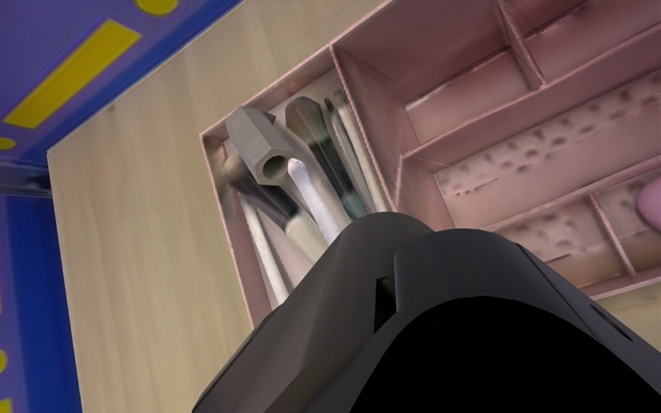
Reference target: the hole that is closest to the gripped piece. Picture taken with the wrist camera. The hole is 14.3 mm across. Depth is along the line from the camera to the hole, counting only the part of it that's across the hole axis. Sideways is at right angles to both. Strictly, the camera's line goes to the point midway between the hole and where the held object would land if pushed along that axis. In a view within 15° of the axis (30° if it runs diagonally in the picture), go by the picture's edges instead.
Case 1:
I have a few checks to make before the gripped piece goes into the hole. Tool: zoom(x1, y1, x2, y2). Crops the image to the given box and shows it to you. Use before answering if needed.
zoom(240, 110, 350, 220)
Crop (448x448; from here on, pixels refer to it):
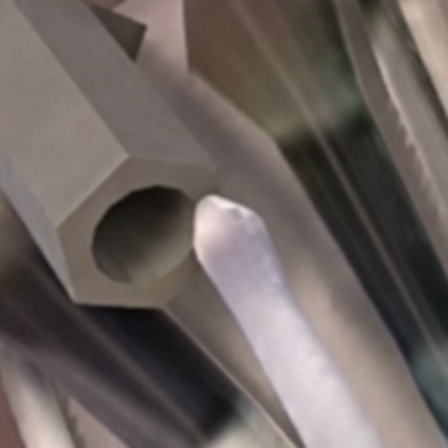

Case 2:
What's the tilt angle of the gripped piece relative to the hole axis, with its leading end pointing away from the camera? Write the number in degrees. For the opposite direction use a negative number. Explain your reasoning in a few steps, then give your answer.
Leading end at (211, 209)
30 mm back along its center line: (287, 342)
If it were straight, that would be at (322, 352)
The difference has a component of 26.7 px towards the camera
At about 6.32 px/mm, that's 26.7 / 6.32 = 4.2 mm
Its tail end leans asin(4.2 / 30) = 8° that way, so its leading end points away from the camera
=> 8

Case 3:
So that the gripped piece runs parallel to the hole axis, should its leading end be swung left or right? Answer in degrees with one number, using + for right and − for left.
-5

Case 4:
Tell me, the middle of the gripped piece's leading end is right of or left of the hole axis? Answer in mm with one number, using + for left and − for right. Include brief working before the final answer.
Leading end at (211, 209), hole at (146, 235)
Gap along the axis ≈ 3.2 mm
Pushed straight in, it lands at (200, 196)
Its miss has a component of 67.1 px right
Scale that way ≈ 8.15 px/mm
Offset = 67.1 / 8.15 = 8.2 mm
=> -8.2
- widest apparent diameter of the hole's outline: 117 px
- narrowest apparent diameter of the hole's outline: 88 px
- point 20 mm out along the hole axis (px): (212, 328)
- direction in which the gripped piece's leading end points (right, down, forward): [-0.35, -0.56, 0.75]
